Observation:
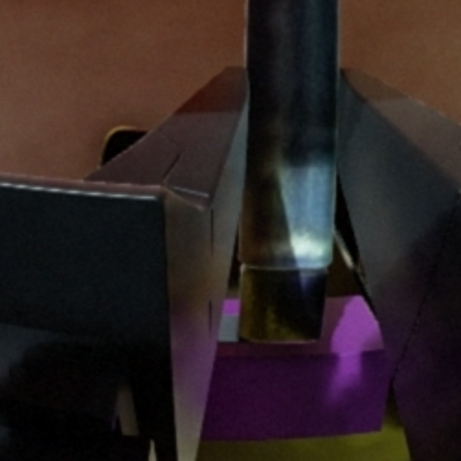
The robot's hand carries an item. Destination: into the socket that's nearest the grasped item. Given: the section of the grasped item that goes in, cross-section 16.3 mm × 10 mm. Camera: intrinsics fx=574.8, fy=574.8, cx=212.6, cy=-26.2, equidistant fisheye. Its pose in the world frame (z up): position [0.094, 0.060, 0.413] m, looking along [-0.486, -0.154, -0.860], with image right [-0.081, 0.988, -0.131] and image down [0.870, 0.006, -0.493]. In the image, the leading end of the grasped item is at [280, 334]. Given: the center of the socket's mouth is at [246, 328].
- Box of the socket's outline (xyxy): [203, 315, 290, 341]
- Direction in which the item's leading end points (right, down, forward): [-0.03, 0.99, -0.16]
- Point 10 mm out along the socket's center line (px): [248, 288]
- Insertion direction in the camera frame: [-0.02, 0.99, -0.12]
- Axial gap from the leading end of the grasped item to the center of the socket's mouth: 4.1 mm
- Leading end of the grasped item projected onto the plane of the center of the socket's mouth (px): [279, 351]
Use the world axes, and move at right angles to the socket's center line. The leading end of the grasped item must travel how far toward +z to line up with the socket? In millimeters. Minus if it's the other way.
-8.9
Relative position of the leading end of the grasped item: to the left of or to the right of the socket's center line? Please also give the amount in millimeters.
7.0 mm right
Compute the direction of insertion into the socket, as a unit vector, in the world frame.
[0.92, 0.00, -0.38]
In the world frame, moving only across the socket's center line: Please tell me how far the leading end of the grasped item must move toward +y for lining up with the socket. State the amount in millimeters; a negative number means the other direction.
-7.5
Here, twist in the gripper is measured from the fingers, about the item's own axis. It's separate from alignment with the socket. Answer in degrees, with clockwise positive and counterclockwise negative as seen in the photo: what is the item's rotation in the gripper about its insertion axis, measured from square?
+5°
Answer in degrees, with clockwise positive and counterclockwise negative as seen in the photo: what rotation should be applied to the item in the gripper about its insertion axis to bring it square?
-5°
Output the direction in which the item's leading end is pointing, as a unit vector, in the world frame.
[0.94, 0.00, -0.34]
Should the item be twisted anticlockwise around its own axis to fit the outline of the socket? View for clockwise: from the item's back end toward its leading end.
Yes
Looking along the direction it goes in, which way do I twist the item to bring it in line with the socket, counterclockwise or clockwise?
Twist it 7° counterclockwise.
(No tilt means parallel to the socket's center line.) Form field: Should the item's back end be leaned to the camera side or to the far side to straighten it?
The back end should be leaned 3° to the camera side.
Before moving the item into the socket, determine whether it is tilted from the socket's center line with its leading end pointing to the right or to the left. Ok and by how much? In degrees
0 degrees
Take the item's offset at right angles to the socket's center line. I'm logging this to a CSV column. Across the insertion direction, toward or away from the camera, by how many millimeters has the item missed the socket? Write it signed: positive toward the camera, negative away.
9.9
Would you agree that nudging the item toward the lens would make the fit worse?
Yes
